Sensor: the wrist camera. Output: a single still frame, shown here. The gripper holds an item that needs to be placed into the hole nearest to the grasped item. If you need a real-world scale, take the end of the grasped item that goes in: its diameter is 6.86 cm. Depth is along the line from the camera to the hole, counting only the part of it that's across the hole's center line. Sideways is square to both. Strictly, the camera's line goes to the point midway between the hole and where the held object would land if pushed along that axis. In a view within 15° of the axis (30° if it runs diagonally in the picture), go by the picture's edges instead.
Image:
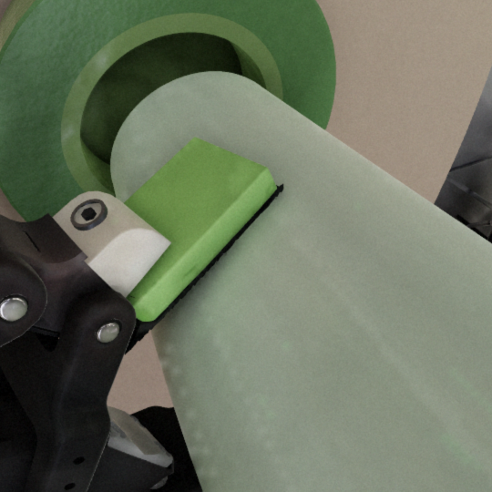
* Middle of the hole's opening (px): [179, 126]
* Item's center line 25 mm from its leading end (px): [225, 191]
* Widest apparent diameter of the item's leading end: 177 px
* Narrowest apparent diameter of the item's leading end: 139 px
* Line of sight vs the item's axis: 39°
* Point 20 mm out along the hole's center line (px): [200, 157]
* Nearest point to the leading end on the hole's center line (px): [181, 129]
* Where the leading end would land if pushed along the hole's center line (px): [196, 149]
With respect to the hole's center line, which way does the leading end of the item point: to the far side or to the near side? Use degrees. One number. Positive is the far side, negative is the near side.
1
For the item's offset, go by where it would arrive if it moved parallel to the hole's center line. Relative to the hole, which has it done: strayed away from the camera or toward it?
away
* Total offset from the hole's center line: 13.1 mm
